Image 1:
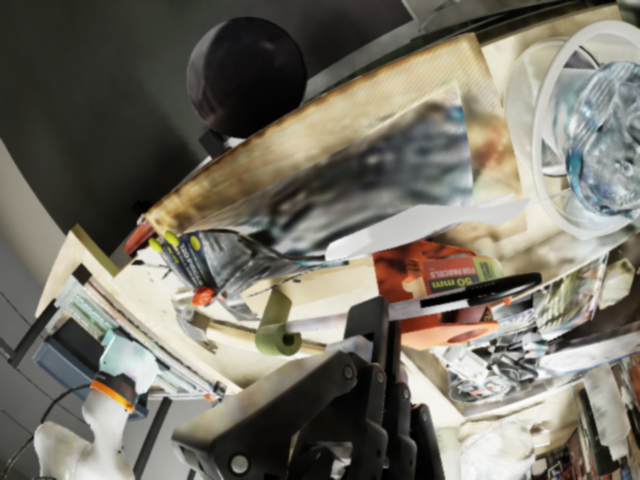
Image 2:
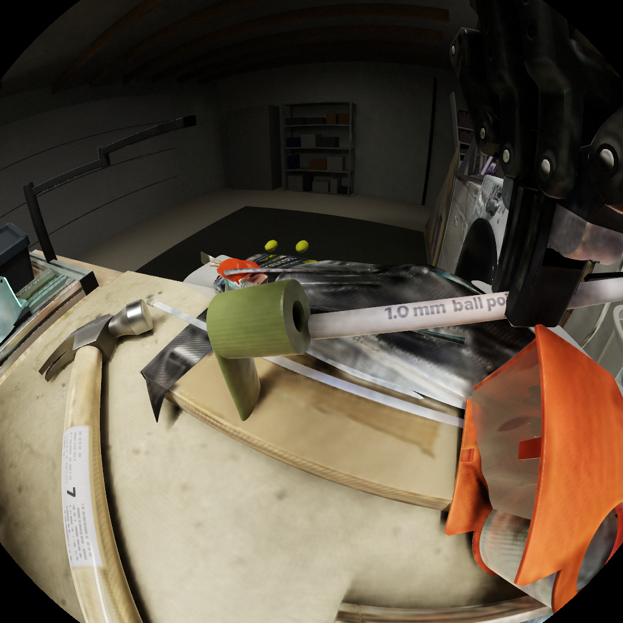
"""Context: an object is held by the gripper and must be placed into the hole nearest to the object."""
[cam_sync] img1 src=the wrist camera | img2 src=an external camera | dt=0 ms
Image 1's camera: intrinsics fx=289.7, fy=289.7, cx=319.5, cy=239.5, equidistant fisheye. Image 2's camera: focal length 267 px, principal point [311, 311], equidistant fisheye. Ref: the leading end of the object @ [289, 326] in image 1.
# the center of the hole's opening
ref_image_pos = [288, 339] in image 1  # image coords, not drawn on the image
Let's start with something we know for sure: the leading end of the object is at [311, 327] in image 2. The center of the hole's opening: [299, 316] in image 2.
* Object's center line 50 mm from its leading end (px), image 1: [343, 320]
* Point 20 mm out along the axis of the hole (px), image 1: [307, 338]
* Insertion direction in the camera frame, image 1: [-0.65, 0.30, 0.69]
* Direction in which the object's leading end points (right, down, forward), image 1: [-0.67, 0.30, 0.68]
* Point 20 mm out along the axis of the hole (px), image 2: [365, 307]
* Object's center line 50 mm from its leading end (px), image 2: [468, 310]
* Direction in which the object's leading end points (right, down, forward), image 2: [-0.94, 0.11, 0.32]
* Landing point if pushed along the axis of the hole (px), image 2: [308, 327]
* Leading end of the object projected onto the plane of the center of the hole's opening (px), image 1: [288, 327]
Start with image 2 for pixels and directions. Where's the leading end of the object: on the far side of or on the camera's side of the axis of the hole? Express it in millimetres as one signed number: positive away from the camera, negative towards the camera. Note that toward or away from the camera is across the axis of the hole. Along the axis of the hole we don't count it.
+7.7
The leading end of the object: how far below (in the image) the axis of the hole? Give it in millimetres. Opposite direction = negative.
+3.8
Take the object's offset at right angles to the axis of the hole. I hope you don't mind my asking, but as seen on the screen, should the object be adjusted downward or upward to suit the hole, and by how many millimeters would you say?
Upward, 3.8 mm
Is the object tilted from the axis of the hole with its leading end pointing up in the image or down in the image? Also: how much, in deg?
Up, 1°
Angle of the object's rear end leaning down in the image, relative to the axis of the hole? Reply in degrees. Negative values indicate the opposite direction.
+1
